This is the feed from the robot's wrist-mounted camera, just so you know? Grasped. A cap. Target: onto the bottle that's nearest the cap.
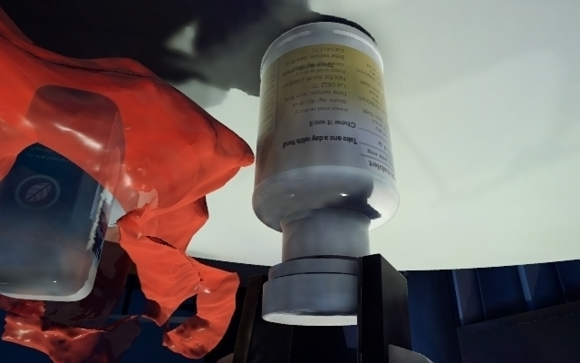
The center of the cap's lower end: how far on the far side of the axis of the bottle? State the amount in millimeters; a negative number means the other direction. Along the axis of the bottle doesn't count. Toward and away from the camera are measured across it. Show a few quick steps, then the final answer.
Leading end at (320, 272), bottle at (326, 265)
Gap along the axis ≈ 2.6 mm
Pushed straight on, it lands at (320, 264)
Its miss has a component of 1.1 px towards the camera
Scale that way ≈ 0.61 px/mm
Offset = 1.1 / 0.61 = 1.8 mm
Final answer: -1.8
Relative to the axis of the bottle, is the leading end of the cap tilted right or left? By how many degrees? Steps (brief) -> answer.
Leading end at (320, 272)
10 mm back along its center line: (321, 302)
If it were straight, that would be at (321, 302)
The difference has a component of 0.2 px right
At about 2.97 px/mm, that's 0.2 / 2.97 = 0.1 mm
Its rear end leans asin(0.1 / 10) = 1° that way, so its leading end points left
Final answer: 1° left
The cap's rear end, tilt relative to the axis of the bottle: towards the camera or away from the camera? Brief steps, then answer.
If it were straight, the cap would be seen about 79° from end-on
It's seen about 77° from end-on
Its rear end leans 79 - 77 = 2° towards the camera, so its leading end points away from the camera
Final answer: Towards
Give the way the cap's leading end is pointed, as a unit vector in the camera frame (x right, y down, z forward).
[0.01, -0.89, 0.46]
